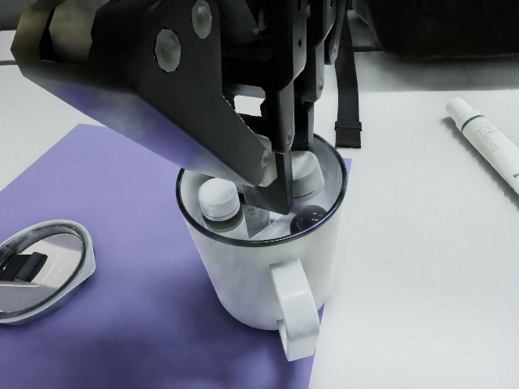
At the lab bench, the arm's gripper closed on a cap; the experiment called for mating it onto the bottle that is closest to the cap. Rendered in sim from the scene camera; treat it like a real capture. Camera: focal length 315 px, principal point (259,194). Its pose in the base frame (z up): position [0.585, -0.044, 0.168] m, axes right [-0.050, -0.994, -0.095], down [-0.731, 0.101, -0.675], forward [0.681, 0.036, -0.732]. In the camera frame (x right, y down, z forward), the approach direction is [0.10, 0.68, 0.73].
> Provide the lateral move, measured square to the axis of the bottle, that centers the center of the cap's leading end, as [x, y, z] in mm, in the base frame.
[-0.7, -5.8, 0.0]
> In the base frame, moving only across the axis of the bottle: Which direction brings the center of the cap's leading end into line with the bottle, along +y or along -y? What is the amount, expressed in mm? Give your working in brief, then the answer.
Move right ≈ 5.9 mm, along [-0.17, -0.99, 0.00]
Move to the far side ≈ 0.3 mm, along [0.99, -0.17, 0.00]
y: 5.9 × -0.99 + 0.3 × -0.17 = -5.9 mm
Answer: 5.9 mm -y
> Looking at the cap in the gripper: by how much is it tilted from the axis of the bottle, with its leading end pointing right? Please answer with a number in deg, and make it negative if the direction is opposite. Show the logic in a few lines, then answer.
Leading end at (300,186)
10 mm back along its center line: (295,170)
If it were straight, that would be at (301,170)
The difference has a component of 5.7 px left
At about 2.28 px/mm, that's 5.7 / 2.28 = 2.5 mm
Its top leans asin(2.5 / 10) = 14° that way, so its leading end points right
Answer: 14
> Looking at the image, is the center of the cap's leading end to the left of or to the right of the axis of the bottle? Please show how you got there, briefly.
Leading end at (300,186), bottle at (312,216)
Gap along the axis ≈ 22.3 mm
Pushed straight on, it lands at (300,216)
Its miss has a component of 11.6 px left
Scale that way ≈ 1.97 px/mm
Offset = 11.6 / 1.97 = 5.9 mm
Answer: left
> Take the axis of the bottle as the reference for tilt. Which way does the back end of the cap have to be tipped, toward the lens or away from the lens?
Toward the lens
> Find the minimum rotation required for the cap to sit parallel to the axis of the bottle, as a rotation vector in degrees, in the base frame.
[14, -6, 0]
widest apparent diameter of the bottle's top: 32 px
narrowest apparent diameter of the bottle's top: 25 px
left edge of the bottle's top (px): (296,216)
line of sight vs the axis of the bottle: 39°
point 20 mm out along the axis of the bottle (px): (313,189)
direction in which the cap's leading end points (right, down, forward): [0.33, 0.70, 0.63]
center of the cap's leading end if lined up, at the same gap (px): (313,186)
